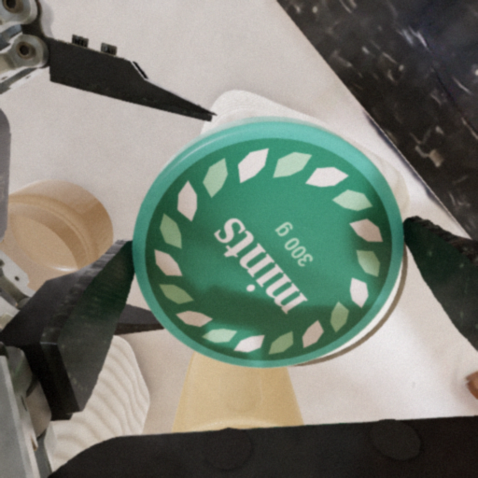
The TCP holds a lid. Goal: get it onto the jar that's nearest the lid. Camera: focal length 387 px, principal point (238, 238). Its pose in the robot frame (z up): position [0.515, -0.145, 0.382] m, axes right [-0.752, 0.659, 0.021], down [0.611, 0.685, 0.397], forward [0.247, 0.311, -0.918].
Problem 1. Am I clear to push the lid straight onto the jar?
Not yet. Shift the lid 8 mm right and 21 mm away from the camera. Then slide it straight on.
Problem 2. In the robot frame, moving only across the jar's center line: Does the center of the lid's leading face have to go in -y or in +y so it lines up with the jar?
+y
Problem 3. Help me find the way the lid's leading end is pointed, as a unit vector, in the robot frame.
[0.00, 0.00, -1.00]
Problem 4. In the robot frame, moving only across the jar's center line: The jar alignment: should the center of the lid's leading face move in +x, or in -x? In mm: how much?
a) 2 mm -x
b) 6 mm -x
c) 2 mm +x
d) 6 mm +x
c
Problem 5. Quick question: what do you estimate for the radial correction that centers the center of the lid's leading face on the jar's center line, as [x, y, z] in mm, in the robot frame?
[1.7, 22.3, 0.0]
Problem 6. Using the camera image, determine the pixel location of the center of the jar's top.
(297, 280)
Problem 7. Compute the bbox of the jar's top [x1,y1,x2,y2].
[186, 172, 408, 366]
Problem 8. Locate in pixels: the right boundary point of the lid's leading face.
(390, 213)
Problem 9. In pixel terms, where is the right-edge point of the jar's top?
(408, 251)
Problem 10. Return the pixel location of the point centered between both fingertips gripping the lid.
(264, 233)
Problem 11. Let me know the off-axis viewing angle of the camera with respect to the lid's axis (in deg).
25°
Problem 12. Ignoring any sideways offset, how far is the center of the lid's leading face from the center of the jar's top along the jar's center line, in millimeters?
8 mm
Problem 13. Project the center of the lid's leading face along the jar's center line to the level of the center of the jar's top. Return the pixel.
(263, 238)
